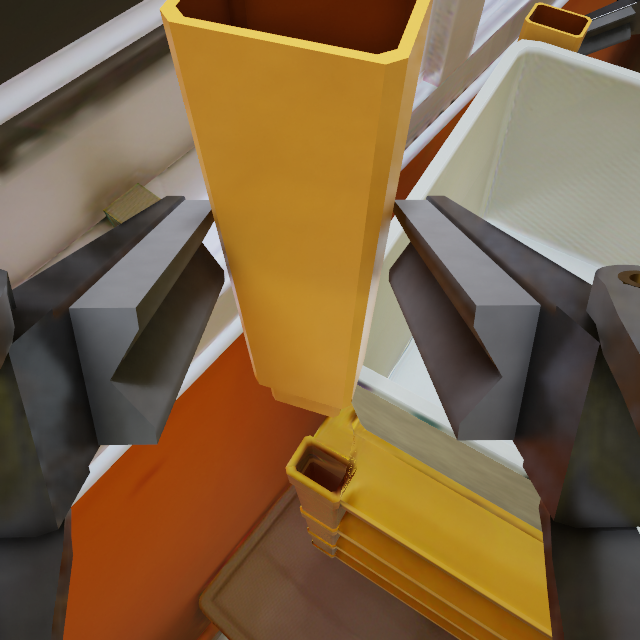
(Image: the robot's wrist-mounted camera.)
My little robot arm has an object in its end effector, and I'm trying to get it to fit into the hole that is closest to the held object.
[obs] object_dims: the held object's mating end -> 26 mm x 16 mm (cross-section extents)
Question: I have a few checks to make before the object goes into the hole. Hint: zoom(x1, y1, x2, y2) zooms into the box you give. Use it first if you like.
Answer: zoom(170, 220, 470, 520)
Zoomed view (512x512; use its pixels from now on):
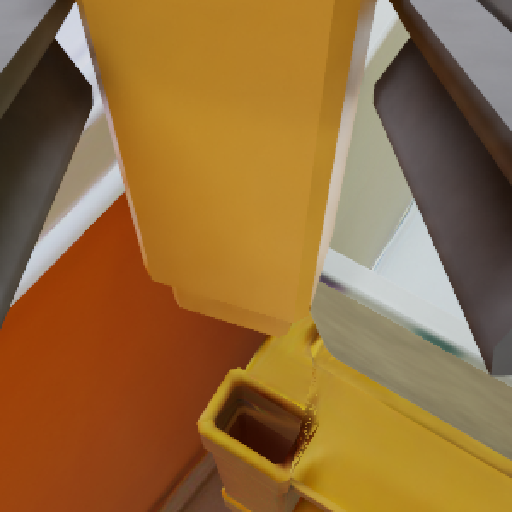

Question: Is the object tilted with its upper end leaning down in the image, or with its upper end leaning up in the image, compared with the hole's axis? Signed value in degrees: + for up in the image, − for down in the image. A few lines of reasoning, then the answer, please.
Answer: Bottom at (240, 289)
50 mm back along its center line: (237, 178)
If it were straight, that would be at (231, 185)
The difference has a component of 7.0 px up in the image
At about 5.23 px/mm, that's 7.0 / 5.23 = 1.3 mm
Its upper end leans asin(1.3 / 50) = 1° that way, so its bottom points down in the image
Answer: 1

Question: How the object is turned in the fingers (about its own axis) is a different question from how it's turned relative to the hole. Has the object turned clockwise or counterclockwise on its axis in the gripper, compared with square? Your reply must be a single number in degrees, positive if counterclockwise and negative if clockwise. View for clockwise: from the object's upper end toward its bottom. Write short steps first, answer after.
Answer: Across its bottom, its midline runs from (184, 272) to (297, 306)
Square in the fingers, that would run from (181, 290) to (299, 288)
So it's rolled about 19° clockwise
Answer: -19

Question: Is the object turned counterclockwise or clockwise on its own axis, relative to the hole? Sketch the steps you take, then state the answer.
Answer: Across its bottom, its midline runs from (184, 272) to (297, 306)
Matched to the hole, that would run from (190, 260) to (291, 318)
So it's rolled about 14° counterclockwise
Answer: counterclockwise

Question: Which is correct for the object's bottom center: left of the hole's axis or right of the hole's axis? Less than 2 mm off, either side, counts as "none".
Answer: left

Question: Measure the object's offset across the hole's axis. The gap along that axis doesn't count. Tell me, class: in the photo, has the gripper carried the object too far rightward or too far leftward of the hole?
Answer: It has carried it too far leftward.

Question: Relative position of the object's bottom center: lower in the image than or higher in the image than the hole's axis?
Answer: higher

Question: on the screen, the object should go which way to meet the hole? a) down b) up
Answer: a

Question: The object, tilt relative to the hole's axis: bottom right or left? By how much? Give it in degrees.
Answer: left, 1°

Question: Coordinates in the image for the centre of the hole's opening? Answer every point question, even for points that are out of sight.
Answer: (258, 423)

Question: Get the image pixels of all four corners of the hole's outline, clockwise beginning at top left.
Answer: (237, 381), (305, 422), (279, 467), (210, 424)

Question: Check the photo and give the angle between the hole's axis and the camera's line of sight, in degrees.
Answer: 12°

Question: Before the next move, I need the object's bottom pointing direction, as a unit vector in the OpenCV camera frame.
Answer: [-0.01, 0.50, 0.87]

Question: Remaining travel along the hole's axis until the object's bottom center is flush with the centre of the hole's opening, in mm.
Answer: Unclear when looking along the axis: roughly 96 to 128 mm. A look from the side would settle it.

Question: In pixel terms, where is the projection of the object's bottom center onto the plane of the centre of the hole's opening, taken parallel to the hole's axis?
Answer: (250, 412)

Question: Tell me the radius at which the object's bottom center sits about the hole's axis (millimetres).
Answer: 4.4 mm
